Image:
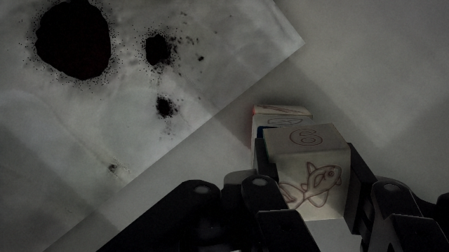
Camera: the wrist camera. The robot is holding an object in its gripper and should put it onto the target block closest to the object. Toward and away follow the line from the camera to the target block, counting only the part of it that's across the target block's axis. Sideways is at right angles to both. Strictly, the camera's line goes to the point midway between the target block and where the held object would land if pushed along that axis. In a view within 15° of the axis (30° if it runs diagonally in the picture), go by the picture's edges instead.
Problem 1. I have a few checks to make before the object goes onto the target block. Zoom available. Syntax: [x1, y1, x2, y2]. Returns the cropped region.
[230, 80, 400, 250]
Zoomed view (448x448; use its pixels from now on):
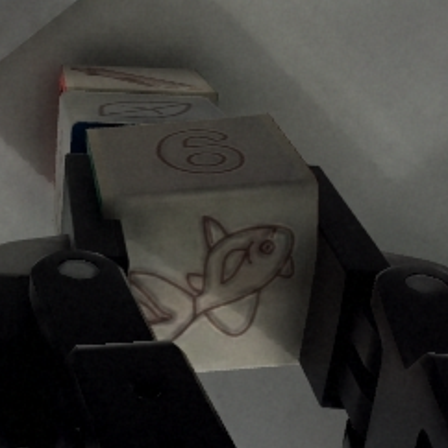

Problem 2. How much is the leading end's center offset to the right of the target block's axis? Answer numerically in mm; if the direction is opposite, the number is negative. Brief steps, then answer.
Leading end at (178, 201), target block at (153, 208)
Gap along the axis ≈ 1.8 mm
Pushed straight on, it lands at (177, 198)
Its miss has a component of 25.8 px right
Scale that way ≈ 5.86 px/mm
Offset = 25.8 / 5.86 = 4.4 mm
=> 4.4

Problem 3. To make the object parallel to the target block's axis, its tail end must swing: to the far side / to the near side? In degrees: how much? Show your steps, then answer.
Leading end at (178, 201)
20 mm back along its center line: (200, 254)
If it were straight, that would be at (200, 240)
The difference has a component of 12.7 px to the far side
At about 6.23 px/mm, that's 12.7 / 6.23 = 2.0 mm
Its tail end leans asin(2.0 / 20) = 6° that way, so its leading end points to the near side
=> Near side, 6°

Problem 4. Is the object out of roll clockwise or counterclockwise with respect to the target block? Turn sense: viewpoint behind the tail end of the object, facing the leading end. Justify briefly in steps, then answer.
Across its leading end, its midline runs from (90, 208) to (267, 194)
Matched to the target block, that would run from (90, 197) to (267, 205)
So it's rolled about 8° counterclockwise
=> Counterclockwise

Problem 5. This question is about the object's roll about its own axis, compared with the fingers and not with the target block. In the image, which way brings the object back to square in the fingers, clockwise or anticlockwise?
clockwise

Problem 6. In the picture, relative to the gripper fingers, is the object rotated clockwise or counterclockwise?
It's rotated counterclockwise.
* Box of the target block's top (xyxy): [61, 121, 249, 292]
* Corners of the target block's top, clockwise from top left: (71, 121), (249, 129), (232, 292), (61, 284)
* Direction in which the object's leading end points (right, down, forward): [0.01, -0.33, 0.94]
